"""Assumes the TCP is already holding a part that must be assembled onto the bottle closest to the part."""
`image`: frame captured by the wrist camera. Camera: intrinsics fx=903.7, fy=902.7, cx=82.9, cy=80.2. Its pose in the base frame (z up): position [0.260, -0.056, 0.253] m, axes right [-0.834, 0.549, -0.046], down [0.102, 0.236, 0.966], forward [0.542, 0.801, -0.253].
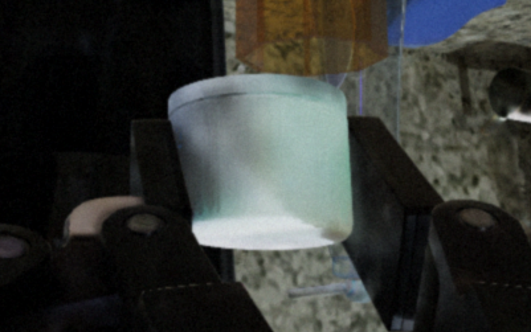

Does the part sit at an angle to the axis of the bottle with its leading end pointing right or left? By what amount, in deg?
Left, 1°
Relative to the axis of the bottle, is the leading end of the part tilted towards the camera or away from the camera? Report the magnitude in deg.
Away, 4°
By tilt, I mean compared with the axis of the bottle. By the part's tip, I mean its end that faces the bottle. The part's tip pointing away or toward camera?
away
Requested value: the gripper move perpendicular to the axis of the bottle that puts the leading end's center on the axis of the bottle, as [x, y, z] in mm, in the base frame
[-9.2, 3.6, 0.0]
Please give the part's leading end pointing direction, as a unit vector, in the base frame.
[0.04, 0.07, -1.00]
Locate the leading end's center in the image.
(255, 101)
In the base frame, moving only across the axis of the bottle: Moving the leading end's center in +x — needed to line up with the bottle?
No
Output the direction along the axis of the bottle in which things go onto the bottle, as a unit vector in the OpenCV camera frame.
[0.05, -0.97, 0.25]
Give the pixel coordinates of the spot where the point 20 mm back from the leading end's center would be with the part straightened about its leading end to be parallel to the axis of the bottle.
(255, 211)
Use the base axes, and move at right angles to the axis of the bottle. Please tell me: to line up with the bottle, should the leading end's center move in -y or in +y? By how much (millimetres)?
+y, 4 mm
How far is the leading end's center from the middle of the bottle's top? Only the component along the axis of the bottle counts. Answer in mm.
8 mm
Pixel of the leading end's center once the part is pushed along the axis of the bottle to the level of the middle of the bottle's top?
(255, 58)
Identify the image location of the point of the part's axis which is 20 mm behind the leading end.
(256, 210)
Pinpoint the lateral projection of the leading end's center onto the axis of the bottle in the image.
(311, 101)
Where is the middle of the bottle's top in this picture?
(310, 57)
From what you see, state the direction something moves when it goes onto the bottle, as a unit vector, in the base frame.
[0.00, 0.00, -1.00]
